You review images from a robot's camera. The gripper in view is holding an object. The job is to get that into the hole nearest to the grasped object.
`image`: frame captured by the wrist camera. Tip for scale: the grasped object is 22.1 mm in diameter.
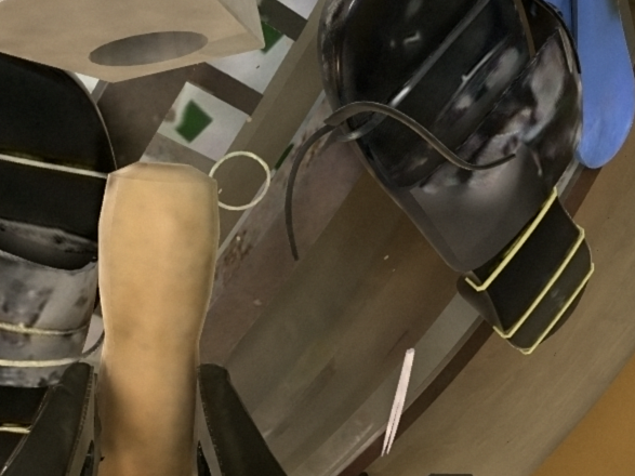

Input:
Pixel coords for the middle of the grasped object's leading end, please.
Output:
(163, 163)
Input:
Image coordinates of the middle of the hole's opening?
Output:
(148, 50)
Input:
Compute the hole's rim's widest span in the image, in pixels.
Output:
122 px
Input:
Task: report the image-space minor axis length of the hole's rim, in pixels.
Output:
30 px
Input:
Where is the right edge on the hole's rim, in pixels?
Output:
(208, 41)
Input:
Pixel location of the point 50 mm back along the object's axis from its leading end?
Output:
(147, 407)
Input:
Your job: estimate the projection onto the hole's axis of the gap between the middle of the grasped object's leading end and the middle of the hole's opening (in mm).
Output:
22.6 mm
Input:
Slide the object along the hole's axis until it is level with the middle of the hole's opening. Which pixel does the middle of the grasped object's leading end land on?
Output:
(145, 45)
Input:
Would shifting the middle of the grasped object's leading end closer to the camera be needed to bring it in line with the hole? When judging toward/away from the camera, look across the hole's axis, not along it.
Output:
No
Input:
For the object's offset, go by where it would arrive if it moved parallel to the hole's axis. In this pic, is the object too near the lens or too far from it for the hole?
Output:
Too near
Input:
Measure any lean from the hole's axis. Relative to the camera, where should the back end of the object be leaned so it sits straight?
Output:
Toward the camera
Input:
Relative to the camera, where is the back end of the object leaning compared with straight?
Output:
Away from the camera
